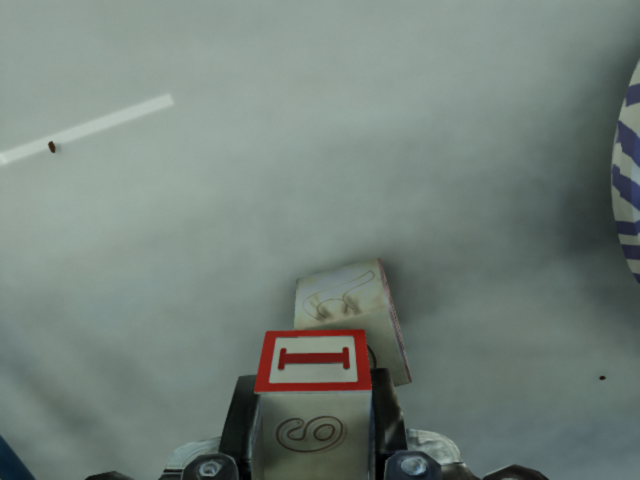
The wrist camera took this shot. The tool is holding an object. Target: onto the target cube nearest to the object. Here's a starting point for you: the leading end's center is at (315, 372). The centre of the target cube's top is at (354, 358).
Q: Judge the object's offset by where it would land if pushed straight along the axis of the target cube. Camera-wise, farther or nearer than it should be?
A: Farther
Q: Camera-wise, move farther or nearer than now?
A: Nearer
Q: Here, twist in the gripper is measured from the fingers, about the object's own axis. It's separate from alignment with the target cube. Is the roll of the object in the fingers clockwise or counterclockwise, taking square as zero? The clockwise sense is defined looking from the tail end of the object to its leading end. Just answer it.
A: clockwise
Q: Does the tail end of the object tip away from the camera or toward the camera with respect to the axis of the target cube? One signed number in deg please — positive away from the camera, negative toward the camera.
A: -5
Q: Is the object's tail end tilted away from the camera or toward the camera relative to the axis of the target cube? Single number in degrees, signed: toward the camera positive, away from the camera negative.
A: +5
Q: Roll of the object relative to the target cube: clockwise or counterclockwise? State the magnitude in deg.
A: clockwise, 17°
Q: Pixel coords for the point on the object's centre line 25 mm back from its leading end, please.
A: (314, 428)
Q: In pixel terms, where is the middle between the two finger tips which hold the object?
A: (312, 402)
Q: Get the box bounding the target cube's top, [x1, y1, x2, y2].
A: [292, 306, 413, 405]
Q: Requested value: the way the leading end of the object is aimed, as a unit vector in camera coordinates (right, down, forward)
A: [0.00, -0.37, 0.93]
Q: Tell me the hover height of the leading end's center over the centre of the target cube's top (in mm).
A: 2.4 mm
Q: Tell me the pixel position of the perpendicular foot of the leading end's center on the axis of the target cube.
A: (355, 363)
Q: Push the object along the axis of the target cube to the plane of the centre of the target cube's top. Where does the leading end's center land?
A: (315, 367)
